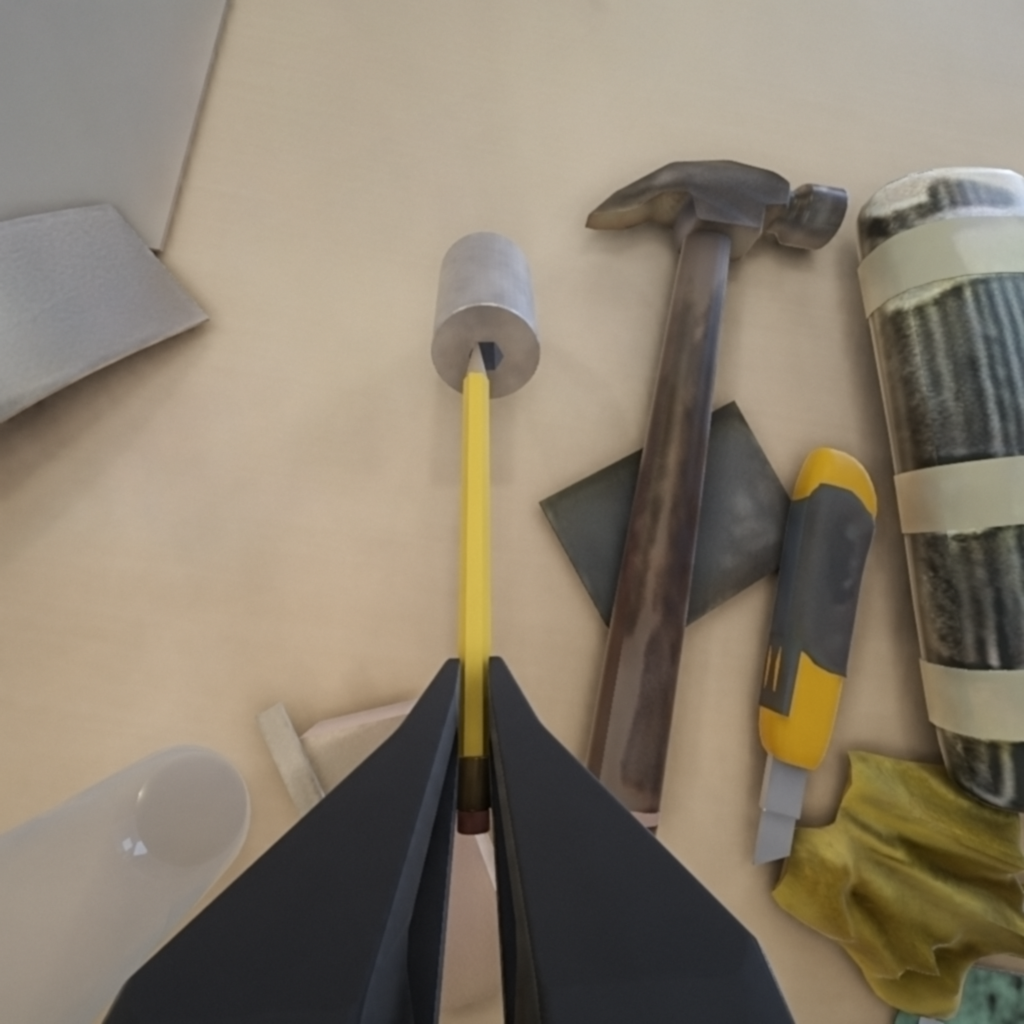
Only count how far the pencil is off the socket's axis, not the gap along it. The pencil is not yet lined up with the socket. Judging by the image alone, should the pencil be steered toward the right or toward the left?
Toward the right
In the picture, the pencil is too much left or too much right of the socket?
Too much left
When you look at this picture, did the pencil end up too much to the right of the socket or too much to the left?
left
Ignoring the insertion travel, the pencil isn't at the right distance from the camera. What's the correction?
Move it farther from the camera.
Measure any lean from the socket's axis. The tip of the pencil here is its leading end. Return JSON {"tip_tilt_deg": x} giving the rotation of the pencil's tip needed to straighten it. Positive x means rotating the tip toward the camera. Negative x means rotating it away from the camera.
{"tip_tilt_deg": -12.6}
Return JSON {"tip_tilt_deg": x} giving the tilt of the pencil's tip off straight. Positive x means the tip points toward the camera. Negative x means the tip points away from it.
{"tip_tilt_deg": 12.6}
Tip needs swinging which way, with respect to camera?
Away from the camera.
